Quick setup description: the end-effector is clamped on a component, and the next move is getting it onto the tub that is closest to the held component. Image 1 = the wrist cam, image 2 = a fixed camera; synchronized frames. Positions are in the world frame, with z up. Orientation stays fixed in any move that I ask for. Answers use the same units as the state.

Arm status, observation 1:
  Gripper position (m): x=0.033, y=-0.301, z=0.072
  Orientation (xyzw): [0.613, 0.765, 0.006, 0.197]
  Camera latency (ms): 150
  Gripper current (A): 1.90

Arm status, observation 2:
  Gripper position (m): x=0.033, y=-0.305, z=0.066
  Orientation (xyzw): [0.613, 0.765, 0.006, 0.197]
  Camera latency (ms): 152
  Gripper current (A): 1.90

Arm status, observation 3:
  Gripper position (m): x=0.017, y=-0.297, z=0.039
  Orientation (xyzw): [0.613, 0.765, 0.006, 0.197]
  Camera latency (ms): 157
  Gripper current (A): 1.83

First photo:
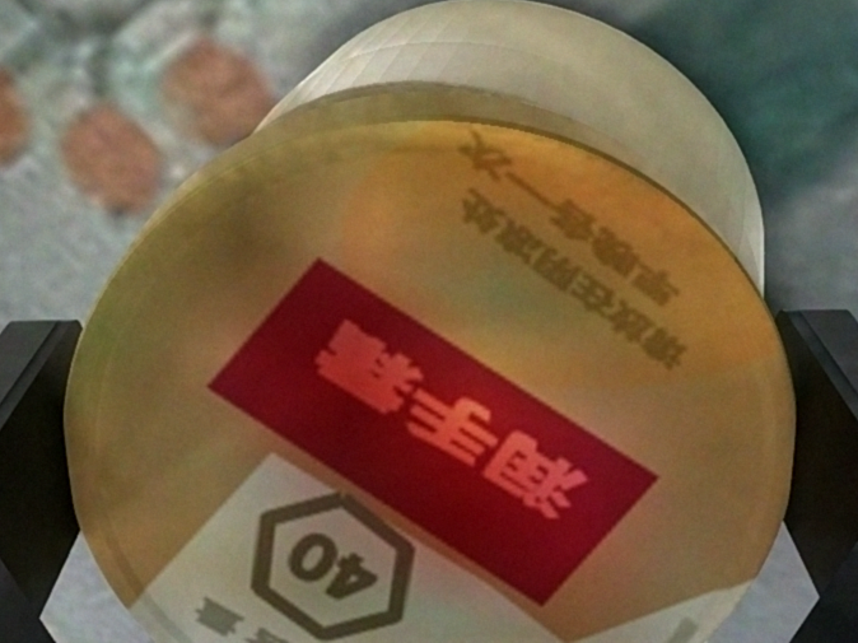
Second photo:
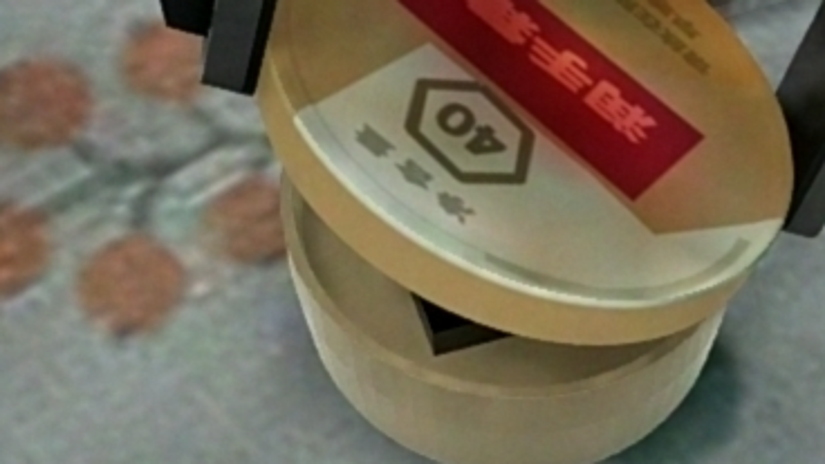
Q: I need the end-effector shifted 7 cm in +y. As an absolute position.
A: x=0.017, y=-0.227, z=0.039
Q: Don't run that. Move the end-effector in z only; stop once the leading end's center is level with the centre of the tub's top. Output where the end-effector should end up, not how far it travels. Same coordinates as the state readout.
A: x=0.017, y=-0.297, z=0.026
